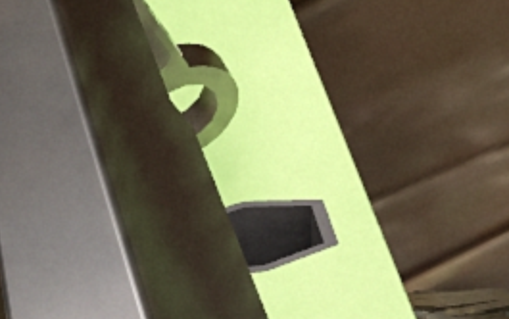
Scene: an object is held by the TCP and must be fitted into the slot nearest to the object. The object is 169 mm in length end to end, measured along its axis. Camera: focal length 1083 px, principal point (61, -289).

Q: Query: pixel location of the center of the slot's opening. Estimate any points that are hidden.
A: (252, 235)
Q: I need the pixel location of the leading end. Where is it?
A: (200, 133)
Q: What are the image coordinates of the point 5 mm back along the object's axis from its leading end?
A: (186, 115)
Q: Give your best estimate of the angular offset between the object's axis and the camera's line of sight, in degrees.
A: 37
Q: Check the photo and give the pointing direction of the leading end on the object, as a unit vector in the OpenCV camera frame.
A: [0.46, 0.72, 0.53]
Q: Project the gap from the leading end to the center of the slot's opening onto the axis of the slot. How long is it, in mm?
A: 17.0 mm
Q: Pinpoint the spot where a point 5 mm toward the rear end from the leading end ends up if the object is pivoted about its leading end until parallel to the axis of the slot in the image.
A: (198, 110)
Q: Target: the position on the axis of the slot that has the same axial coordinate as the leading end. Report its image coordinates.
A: (249, 161)
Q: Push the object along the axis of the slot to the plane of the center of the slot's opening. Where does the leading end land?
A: (206, 207)
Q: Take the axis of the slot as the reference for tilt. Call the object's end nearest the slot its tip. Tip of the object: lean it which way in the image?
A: Left
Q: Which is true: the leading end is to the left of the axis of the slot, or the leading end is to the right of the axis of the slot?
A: left
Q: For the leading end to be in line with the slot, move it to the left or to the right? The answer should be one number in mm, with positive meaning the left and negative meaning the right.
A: -6.5
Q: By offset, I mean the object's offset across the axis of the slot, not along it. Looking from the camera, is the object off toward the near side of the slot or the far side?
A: Far side
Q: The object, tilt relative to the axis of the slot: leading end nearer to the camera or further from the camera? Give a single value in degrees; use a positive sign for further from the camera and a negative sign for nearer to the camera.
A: 6
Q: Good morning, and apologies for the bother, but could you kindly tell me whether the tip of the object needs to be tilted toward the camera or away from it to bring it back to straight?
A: Toward
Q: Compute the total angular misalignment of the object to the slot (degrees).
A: 21
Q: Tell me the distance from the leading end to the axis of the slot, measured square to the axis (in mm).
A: 7.9
